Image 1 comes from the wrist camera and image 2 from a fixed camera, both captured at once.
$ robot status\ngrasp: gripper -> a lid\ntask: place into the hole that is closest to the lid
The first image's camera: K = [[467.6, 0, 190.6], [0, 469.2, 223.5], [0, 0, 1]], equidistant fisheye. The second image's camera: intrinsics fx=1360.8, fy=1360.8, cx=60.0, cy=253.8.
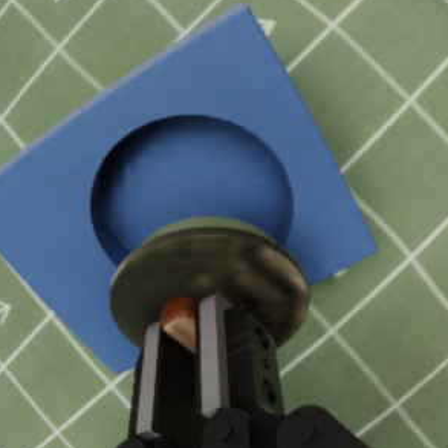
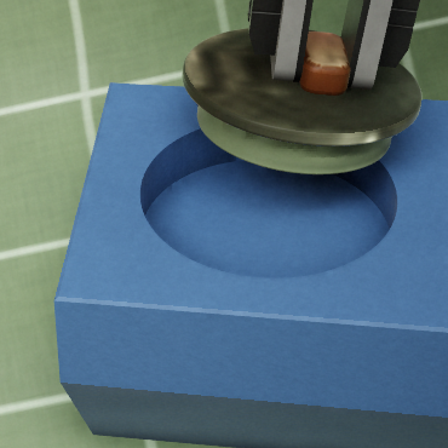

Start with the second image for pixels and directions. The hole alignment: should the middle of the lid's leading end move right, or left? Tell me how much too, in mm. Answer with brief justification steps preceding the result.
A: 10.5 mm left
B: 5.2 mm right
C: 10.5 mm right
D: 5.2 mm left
Leading end at (293, 126), hole at (267, 192)
Gap along the axis ≈ 7.3 mm
Pushed straight in, it lands at (291, 149)
Its miss has a component of 21.0 px right
Scale that way ≈ 4.0 px/mm
Offset = 21.0 / 4.0 = 5.2 mm
So: D
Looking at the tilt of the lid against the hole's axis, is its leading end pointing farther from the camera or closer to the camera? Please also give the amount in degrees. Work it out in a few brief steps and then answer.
Leading end at (293, 126)
20 mm back along its center line: (306, 54)
If it were straight, that would be at (297, 59)
The difference has a component of 6.6 px farther from the camera
At about 2.24 px/mm, that's 6.6 / 2.24 = 2.9 mm
Its tail end leans asin(2.9 / 20) = 8° that way, so its leading end points closer to the camera
So: Closer, 8°
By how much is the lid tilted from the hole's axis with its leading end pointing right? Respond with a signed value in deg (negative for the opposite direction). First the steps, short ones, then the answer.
Leading end at (293, 126)
20 mm back along its center line: (306, 54)
If it were straight, that would be at (297, 59)
The difference has a component of 7.9 px right
At about 4.14 px/mm, that's 7.9 / 4.14 = 1.9 mm
Its tail end leans asin(1.9 / 20) = 5° that way, so its leading end points left
So: -5
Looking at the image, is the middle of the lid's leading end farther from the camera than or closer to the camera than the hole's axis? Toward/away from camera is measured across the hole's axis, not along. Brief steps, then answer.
The second image: leading end at (293, 126), hole at (267, 192)
The first image: leading end at (209, 277), hole at (191, 214)
Let g be the gap along the axis, d the offset away from the second image's camera, and s the offset to the right in the second image
s ≈ 5.2 mm
In the second image it looks 17.1 mm out along the axis: 0.78 g + 0.62 d - 0.01 s = 17.1
In the first image it looks 6.4 mm across the axis (right is positive): 0.58 d - 0.81 s = 6.4
Solving: g = 7.4 mm, d = 18.3 mm
So: Farther
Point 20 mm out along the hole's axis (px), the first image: (190, 249)
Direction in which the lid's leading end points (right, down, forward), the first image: [0.02, -0.63, 0.78]
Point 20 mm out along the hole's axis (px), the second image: (271, 127)
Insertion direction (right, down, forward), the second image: [0.05, 0.75, 0.66]
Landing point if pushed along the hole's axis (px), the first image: (209, 264)
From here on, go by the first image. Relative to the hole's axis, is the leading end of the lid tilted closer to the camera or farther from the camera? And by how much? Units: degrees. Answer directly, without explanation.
Closer, 10°
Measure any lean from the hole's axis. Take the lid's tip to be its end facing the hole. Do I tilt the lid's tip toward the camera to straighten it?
No.
